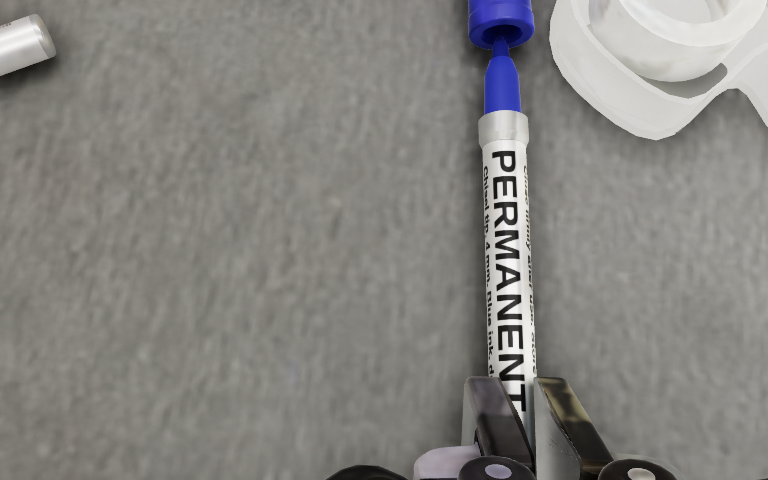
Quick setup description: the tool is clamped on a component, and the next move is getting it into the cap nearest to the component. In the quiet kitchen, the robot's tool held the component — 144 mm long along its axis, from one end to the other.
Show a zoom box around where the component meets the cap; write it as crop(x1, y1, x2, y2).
crop(370, 20, 560, 210)
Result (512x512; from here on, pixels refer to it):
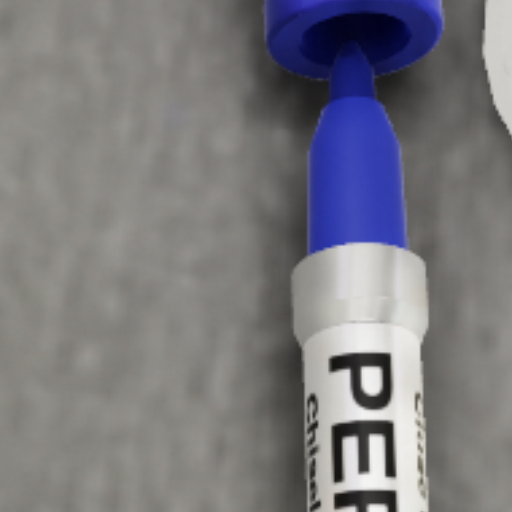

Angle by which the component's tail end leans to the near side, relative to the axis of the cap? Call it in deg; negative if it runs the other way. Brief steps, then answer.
If it were straight, the component would be seen about 62° from end-on
It's seen about 57° from end-on
Its tail end leans 62 - 57 = 5° to the near side, so its leading end points to the far side
So: +5

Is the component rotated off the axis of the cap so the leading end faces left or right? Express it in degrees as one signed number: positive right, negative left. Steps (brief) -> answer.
Leading end at [350, 45]
30 mm back along its center line: [361, 347]
If it were straight, that would be at [372, 357]
The difference has a component of 10.6 px left
At about 11.72 px/mm, that's 10.6 / 11.72 = 0.9 mm
Its tail end leans asin(0.9 / 30) = 2° that way, so its leading end points right
So: +2
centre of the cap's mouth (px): [354, 41]
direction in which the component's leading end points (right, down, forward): [0.01, -0.95, 0.32]
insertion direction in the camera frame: [-0.03, -0.97, 0.25]
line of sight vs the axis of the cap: 62°

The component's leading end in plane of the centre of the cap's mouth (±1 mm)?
yes
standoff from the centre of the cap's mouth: 0.4 mm
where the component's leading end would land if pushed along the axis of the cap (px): [349, 40]
